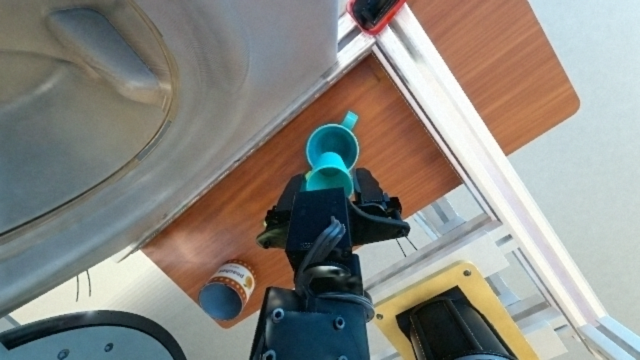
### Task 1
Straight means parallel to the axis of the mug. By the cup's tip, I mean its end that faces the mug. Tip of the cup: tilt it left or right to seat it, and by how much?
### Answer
Right by 2°
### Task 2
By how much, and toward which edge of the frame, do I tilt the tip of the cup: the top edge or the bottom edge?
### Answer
12° toward the bottom edge
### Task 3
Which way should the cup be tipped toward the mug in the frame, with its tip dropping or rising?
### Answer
dropping
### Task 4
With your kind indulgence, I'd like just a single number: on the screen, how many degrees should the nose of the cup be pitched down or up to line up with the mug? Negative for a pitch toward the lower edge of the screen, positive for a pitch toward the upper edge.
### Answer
-12°
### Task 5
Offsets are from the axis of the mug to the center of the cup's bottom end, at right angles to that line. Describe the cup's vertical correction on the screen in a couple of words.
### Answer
Move it up
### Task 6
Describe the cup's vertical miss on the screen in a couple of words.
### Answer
Too far down
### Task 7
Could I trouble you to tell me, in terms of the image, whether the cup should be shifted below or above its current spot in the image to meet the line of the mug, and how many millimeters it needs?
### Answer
Above, 14 mm
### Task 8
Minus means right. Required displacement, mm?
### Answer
-2 mm
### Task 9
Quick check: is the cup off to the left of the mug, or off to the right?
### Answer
It's off to the left.
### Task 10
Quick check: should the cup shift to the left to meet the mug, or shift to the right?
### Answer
It should shift to the right.
